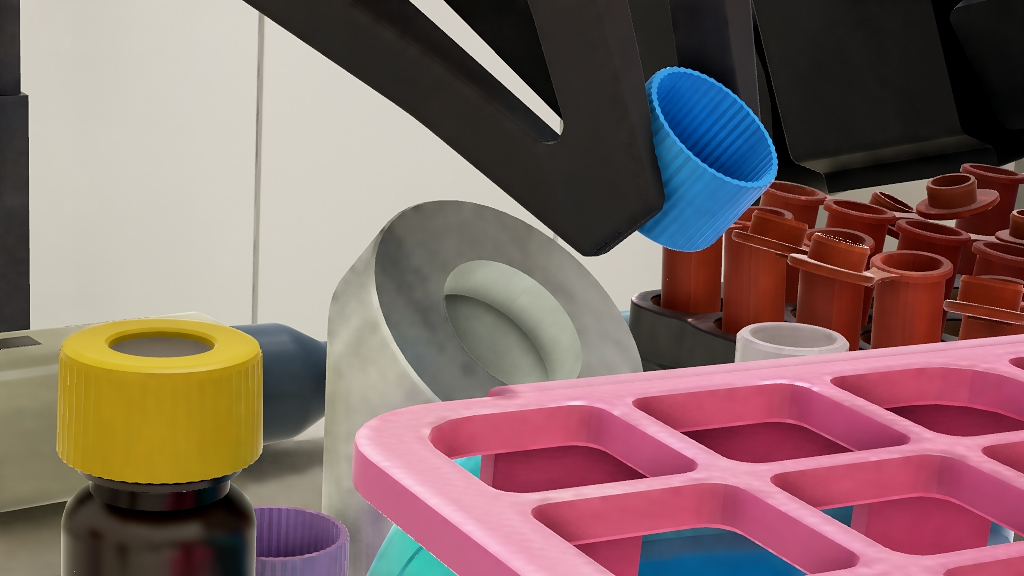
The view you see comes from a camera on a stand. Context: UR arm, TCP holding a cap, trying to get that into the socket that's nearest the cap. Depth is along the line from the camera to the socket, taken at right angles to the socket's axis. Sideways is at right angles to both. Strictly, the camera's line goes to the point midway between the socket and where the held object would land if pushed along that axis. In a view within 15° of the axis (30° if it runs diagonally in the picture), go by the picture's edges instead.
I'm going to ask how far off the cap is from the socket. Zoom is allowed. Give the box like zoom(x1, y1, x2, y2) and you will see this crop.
zoom(360, 60, 820, 520)
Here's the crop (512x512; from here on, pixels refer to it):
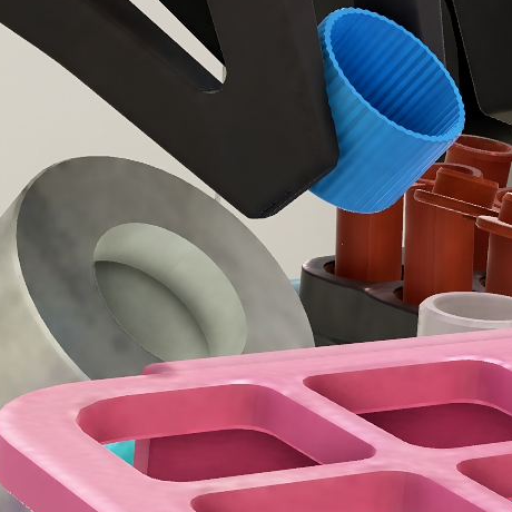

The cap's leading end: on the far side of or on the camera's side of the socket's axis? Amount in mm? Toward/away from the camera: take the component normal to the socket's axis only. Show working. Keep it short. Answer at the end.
Leading end at (325, 149), socket at (171, 295)
Gap along the axis ≈ 33.2 mm
Pushed straight in, it lands at (178, 306)
Its miss has a component of 2.4 px towards the camera
Scale that way ≈ 4.67 px/mm
Offset = 2.4 / 4.67 = 0.5 mm
Answer: camera's side, 0.5 mm

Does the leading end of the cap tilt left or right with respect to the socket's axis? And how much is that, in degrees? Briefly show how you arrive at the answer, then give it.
Leading end at (325, 149)
10 mm back along its center line: (374, 96)
If it were straight, that would be at (373, 97)
The difference has a component of 0.1 px left
At about 8.38 px/mm, that's 0.1 / 8.38 = 0.0 mm
Its back end leans asin(0.0 / 10) = 0° that way
Answer: 0°

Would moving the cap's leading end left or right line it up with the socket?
left

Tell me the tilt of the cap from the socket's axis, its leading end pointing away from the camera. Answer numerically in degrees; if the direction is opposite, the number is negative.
-1
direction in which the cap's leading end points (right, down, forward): [-0.54, 0.60, 0.59]
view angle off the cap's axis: 59°
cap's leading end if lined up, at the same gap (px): (316, 138)
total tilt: 1°
